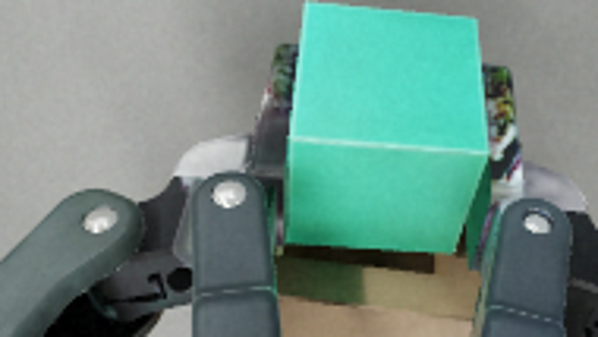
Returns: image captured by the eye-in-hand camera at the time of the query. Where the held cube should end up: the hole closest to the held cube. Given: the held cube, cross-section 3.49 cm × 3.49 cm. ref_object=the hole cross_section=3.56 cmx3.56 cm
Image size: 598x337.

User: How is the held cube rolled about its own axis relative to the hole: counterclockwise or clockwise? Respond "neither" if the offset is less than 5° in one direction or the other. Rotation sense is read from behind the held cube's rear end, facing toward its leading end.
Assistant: neither

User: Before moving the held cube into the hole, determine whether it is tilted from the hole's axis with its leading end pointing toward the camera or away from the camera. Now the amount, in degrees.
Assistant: Away, 6.7°

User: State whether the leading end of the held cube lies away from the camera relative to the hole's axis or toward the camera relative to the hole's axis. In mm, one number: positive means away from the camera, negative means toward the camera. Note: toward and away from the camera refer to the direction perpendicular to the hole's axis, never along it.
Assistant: 2.1

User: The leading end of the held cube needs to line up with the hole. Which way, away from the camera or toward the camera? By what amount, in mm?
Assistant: Toward, 2.1 mm
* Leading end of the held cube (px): (372, 179)
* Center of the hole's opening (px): (368, 199)
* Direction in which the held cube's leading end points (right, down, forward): [-0.13, 0.64, 0.75]
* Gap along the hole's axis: 4.3 mm
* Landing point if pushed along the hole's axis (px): (370, 192)
